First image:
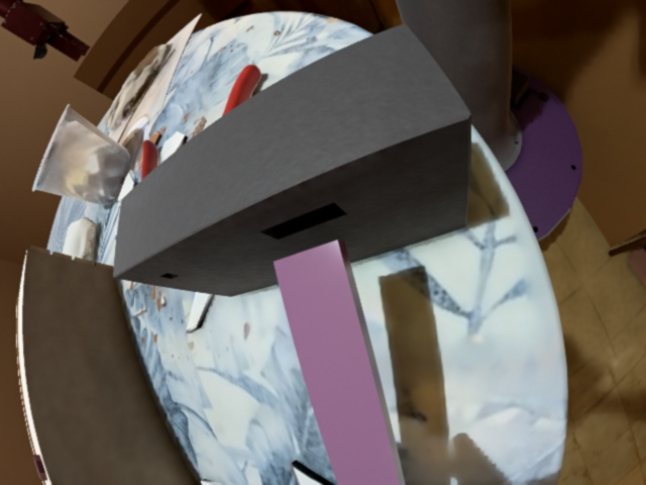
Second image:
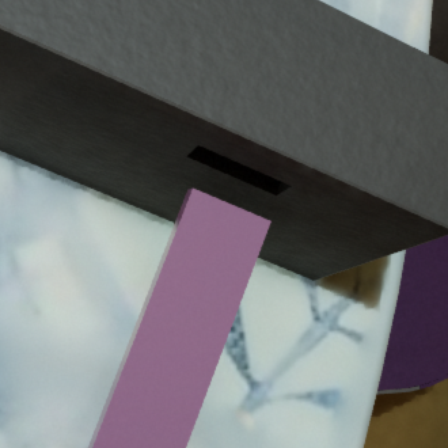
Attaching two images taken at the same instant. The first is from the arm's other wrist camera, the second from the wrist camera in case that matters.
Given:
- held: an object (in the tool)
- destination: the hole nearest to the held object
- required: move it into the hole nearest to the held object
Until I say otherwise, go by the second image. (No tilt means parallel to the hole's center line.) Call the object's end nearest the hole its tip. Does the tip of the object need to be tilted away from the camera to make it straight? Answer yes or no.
yes

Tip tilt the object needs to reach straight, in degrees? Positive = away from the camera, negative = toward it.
+11°

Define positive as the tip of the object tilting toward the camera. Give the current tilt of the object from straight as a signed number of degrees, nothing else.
11

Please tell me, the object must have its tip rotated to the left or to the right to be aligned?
To the left.
